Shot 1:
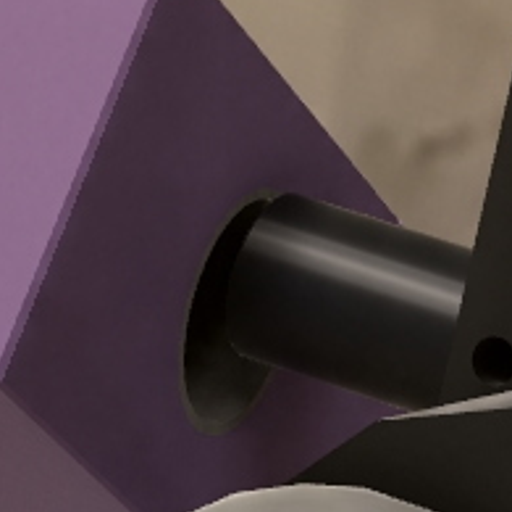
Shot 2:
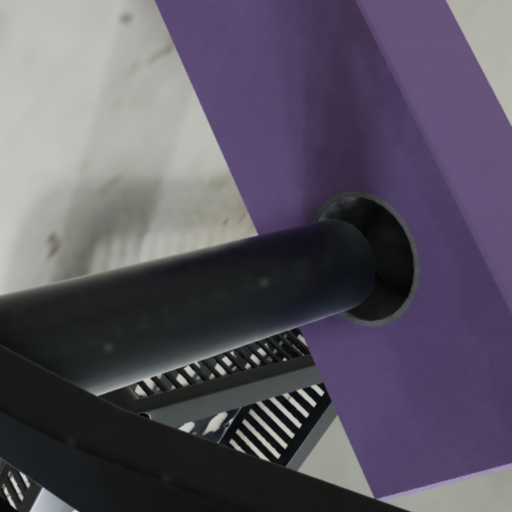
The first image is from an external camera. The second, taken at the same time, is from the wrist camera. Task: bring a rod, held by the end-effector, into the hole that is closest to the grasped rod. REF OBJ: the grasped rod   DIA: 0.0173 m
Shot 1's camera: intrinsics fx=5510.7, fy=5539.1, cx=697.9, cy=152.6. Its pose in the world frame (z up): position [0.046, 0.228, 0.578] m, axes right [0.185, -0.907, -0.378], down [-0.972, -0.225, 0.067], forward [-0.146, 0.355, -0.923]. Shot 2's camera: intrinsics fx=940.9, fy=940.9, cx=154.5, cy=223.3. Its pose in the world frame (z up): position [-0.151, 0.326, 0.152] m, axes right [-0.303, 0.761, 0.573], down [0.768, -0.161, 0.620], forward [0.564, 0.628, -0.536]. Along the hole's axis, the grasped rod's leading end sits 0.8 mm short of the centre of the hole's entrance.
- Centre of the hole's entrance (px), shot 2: [360, 259]
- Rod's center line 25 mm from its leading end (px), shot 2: [249, 289]
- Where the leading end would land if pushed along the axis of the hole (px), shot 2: [340, 263]
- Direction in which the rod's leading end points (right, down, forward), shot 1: [-0.89, -0.27, 0.37]
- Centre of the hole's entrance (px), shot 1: [241, 311]
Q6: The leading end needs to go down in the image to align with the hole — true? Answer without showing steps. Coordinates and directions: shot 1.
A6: Yes
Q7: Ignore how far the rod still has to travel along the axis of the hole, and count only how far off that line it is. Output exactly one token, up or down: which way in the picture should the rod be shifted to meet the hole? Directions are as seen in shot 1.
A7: down
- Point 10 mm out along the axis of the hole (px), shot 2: [325, 269]
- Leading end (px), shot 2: [337, 264]
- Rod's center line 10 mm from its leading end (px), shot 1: [354, 302]
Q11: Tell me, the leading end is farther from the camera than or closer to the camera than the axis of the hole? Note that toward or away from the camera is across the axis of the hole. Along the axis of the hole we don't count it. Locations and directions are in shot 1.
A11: Farther
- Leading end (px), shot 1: [269, 274]
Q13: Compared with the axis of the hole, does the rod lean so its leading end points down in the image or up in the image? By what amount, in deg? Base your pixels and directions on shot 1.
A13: 3° up
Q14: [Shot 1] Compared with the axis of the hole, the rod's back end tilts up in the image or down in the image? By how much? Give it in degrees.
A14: 3° down
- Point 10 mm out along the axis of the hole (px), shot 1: [328, 335]
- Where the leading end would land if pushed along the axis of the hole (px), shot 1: [262, 272]
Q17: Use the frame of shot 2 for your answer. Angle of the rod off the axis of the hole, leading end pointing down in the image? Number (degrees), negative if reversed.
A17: 0
